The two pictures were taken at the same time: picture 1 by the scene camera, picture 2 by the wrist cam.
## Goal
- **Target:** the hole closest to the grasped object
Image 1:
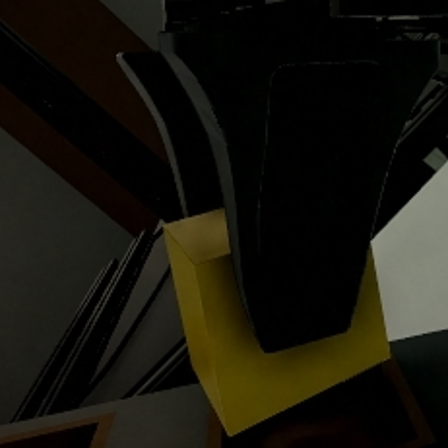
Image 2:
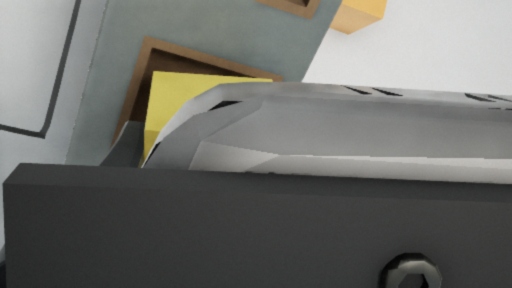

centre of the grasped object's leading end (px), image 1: [288, 362]
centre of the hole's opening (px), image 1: [314, 414]
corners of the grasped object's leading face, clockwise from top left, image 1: [191, 366], [331, 307], [391, 357], [229, 438]
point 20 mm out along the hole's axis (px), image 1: [309, 338]
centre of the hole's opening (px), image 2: [194, 114]
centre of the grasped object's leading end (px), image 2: [209, 127]
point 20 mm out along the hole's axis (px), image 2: [194, 147]
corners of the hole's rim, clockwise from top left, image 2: [152, 47], [271, 82], [229, 172], [120, 146]
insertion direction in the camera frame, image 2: [-0.09, -0.61, 0.79]
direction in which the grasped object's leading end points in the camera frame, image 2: [-0.09, -0.51, 0.86]
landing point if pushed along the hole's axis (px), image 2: [208, 106]
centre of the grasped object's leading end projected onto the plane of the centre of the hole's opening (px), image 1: [291, 412]
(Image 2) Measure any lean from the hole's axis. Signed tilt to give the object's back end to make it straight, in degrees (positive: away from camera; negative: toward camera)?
+7°
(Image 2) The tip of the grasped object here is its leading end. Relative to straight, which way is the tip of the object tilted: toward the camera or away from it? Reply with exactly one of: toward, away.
away
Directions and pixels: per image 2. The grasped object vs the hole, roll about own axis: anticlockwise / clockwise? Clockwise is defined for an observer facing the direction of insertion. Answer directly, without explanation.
anticlockwise
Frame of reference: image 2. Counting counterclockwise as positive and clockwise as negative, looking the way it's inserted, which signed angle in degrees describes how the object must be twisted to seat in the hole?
-14°
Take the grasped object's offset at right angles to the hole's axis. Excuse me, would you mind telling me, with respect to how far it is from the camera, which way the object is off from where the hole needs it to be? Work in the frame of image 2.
Too near the camera
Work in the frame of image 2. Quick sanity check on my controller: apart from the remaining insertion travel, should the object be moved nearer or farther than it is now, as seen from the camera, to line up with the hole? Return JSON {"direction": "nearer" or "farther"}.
{"direction": "farther"}
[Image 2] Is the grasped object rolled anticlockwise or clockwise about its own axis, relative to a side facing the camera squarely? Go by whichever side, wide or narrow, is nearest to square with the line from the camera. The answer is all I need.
clockwise
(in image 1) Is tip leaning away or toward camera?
away
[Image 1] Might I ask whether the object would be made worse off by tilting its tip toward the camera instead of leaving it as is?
No
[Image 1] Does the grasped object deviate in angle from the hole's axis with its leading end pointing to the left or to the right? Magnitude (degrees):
right, 6 degrees
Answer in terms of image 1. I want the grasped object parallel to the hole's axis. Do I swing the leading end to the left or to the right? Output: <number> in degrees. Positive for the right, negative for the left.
-6
